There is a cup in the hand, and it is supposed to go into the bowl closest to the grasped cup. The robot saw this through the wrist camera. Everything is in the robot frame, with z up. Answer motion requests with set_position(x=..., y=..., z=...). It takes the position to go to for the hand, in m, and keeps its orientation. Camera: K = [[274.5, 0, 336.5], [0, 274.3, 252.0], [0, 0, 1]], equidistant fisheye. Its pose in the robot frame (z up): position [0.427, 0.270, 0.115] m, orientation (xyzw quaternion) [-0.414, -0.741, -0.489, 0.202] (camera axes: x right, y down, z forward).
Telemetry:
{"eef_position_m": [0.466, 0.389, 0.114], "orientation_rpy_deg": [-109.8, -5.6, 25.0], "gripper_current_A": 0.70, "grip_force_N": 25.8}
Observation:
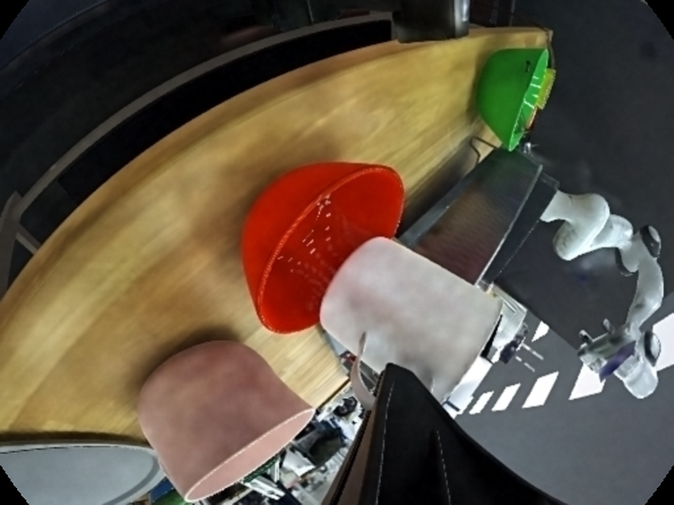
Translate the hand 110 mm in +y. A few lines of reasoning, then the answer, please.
Now at [0.466, 0.389, 0.114]
Move by [0.000, 0.110, 0.000]
x: 0.466 + 0.000 = 0.466
y: 0.389 + 0.110 = 0.499
z: 0.114 + 0.000 = 0.114
Answer: set_position(x=0.466, y=0.499, z=0.114)
